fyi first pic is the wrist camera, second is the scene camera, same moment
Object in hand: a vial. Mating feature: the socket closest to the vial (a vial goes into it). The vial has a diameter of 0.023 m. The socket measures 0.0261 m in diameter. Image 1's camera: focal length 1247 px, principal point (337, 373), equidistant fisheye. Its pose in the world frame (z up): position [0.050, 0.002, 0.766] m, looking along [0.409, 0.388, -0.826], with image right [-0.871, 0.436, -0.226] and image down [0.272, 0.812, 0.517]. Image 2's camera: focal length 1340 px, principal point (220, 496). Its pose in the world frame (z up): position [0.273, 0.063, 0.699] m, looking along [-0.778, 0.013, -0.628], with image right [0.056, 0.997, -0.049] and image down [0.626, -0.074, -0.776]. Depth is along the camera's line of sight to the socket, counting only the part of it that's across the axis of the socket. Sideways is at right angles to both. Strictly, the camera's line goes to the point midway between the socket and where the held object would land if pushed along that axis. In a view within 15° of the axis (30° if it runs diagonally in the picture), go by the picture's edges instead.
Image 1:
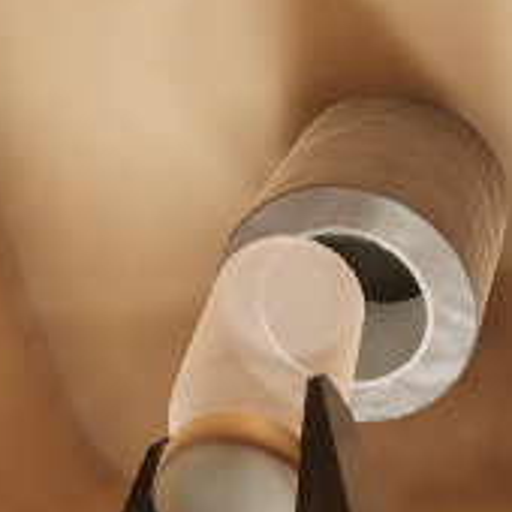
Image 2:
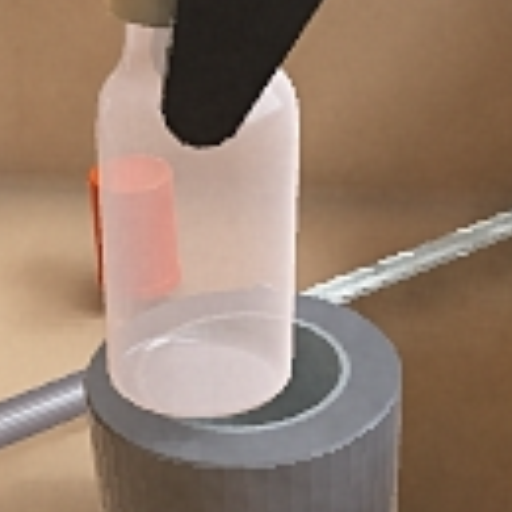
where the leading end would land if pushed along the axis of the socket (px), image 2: (201, 397)

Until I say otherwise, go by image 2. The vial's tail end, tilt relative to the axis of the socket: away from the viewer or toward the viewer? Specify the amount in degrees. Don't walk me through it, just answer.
6° away

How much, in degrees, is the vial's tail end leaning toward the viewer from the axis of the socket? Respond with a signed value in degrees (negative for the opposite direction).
-6
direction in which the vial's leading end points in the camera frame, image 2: [0.00, 0.84, 0.54]
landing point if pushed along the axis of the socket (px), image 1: (294, 290)
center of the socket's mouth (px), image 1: (344, 310)
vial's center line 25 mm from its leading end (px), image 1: (265, 386)
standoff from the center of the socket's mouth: 3 mm
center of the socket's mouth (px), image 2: (242, 368)
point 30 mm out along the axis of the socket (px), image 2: (232, 155)
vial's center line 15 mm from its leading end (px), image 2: (198, 268)
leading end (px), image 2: (200, 379)
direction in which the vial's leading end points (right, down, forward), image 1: [0.10, -0.53, 0.84]

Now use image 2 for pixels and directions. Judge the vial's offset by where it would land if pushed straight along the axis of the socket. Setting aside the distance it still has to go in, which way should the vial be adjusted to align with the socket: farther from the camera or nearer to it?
Farther

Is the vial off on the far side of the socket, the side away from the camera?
No
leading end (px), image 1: (290, 299)

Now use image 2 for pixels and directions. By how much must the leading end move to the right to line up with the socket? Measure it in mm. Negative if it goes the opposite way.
6
